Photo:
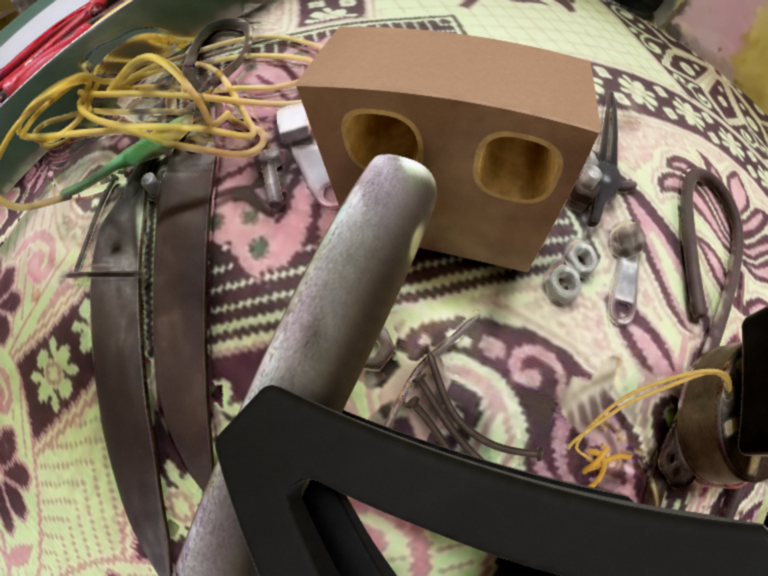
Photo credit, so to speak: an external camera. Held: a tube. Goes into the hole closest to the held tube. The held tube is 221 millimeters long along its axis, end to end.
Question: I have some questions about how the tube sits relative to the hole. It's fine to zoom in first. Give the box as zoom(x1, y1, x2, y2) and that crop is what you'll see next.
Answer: zoom(170, 20, 580, 430)
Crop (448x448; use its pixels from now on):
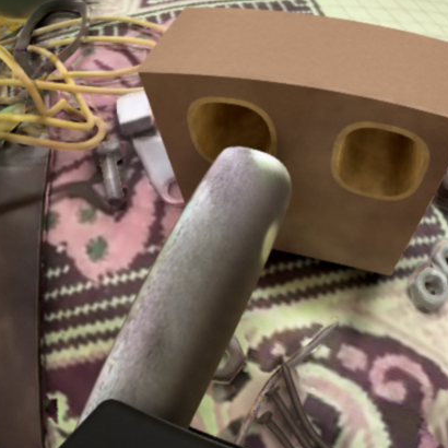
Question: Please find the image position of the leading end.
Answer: x=257, y=175
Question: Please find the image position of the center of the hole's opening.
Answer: x=232, y=137
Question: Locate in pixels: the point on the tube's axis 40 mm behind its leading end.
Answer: x=167, y=359
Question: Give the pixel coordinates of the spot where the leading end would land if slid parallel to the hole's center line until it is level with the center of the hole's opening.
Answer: x=268, y=143
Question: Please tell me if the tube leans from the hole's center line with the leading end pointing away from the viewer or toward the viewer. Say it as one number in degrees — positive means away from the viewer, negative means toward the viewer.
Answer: -3
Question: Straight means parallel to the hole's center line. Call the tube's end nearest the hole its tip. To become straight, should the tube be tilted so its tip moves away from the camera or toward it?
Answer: It should be tilted so its tip moves away from the camera.
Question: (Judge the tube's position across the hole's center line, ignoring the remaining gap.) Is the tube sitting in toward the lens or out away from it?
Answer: in
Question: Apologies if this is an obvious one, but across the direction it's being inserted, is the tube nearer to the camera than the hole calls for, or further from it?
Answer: nearer
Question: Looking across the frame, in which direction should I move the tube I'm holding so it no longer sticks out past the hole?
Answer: To the left.
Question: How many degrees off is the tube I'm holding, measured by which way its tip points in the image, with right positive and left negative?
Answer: 6°
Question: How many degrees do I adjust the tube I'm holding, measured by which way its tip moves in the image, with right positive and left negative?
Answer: -6°
